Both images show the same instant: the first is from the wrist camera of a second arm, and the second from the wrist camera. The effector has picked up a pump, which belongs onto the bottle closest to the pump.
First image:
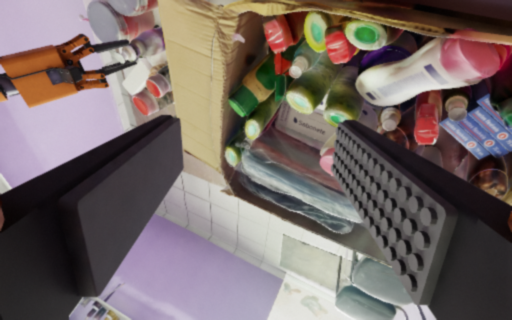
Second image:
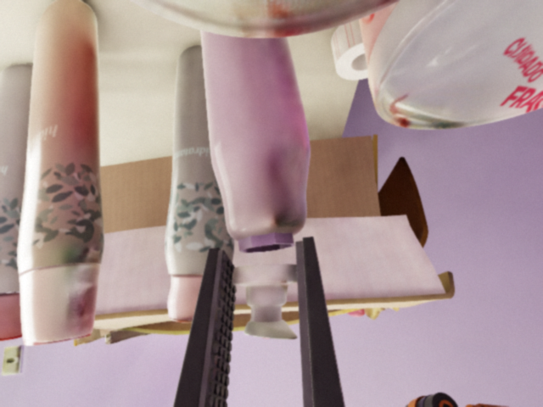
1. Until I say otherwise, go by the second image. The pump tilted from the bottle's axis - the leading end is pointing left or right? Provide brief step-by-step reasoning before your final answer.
Leading end at (268, 266)
20 mm back along its center line: (269, 313)
If it were straight, that would be at (273, 312)
The difference has a component of 3.7 px left
At about 2.3 px/mm, that's 3.7 / 2.3 = 1.6 mm
Its back end leans asin(1.6 / 20) = 5° that way, so its leading end points right
Final answer: Right
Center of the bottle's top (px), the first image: (133, 50)
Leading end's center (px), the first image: (130, 52)
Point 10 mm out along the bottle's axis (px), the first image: (129, 52)
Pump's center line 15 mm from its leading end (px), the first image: (124, 55)
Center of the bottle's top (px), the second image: (268, 248)
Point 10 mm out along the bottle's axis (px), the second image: (270, 270)
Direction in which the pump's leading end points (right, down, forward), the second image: [-0.03, -0.96, 0.29]
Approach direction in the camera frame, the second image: [-0.11, -0.96, 0.26]
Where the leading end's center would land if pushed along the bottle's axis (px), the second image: (266, 248)
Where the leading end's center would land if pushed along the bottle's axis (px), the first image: (133, 51)
